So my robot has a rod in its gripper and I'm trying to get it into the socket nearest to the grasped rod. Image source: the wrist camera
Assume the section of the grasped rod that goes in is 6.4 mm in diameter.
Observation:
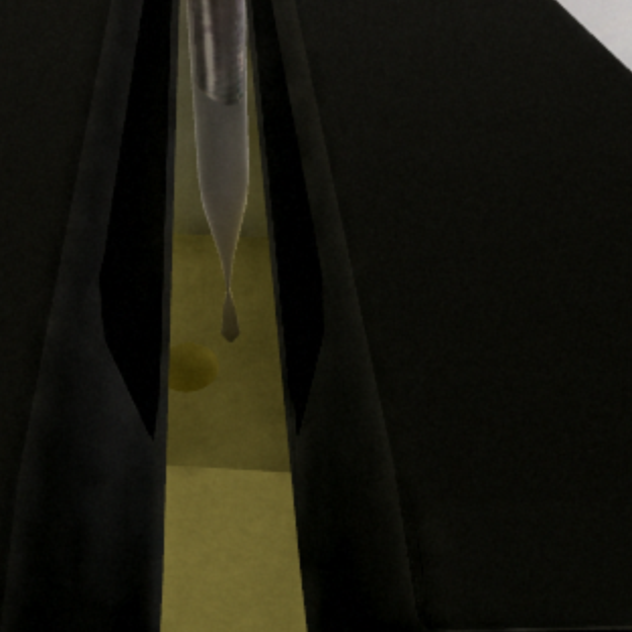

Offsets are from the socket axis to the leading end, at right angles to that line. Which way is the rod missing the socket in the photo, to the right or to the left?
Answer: It's missing it to the right.
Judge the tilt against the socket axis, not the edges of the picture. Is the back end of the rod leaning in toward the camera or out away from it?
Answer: toward
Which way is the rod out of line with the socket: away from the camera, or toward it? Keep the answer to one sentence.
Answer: It is out of line away from the camera.
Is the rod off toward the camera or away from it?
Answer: away
